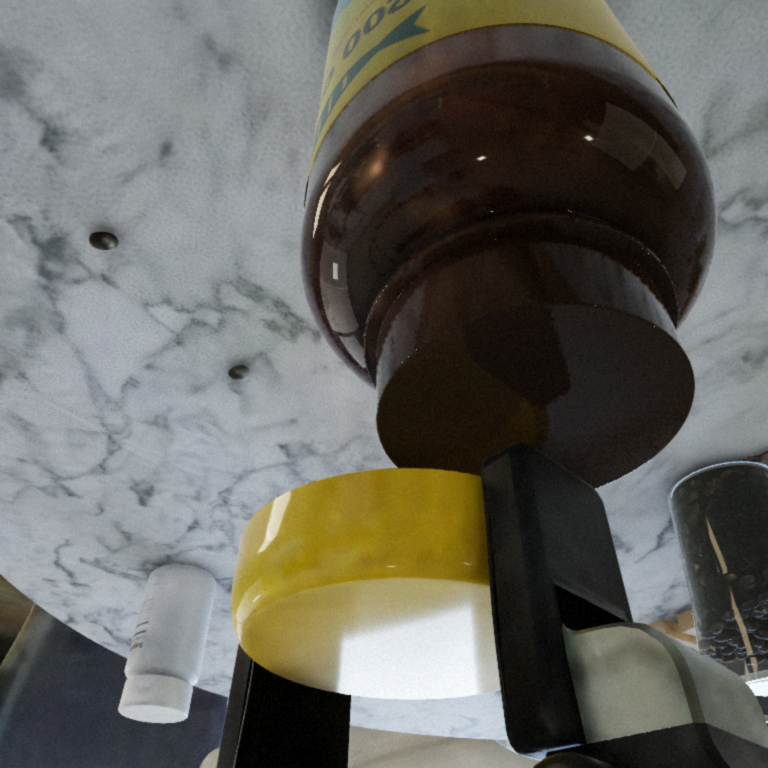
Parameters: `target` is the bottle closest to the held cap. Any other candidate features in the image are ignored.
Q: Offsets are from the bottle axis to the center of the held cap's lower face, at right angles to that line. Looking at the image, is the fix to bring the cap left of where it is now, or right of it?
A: The fix is to bring it right.

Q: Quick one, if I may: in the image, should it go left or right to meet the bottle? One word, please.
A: right

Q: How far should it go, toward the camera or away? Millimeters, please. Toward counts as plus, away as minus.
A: +19.1 mm

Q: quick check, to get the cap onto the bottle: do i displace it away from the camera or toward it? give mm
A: toward the camera, 19.1 mm
